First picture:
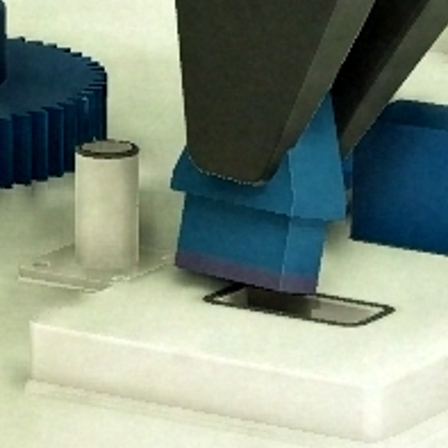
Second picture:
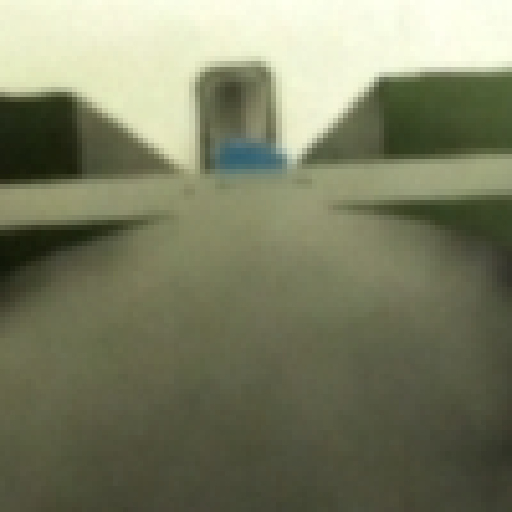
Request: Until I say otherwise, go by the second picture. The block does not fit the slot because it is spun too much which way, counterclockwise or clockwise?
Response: clockwise

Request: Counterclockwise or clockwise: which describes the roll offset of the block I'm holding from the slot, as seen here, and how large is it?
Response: Clockwise, 12°.

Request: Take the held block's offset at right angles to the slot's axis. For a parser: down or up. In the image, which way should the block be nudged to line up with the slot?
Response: up

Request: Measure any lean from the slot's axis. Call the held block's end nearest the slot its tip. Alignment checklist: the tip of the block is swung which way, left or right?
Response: right

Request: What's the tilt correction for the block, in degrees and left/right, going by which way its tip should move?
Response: 14° left

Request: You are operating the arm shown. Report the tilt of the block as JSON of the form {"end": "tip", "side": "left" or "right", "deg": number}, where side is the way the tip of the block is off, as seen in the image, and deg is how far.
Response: {"end": "tip", "side": "right", "deg": 14}
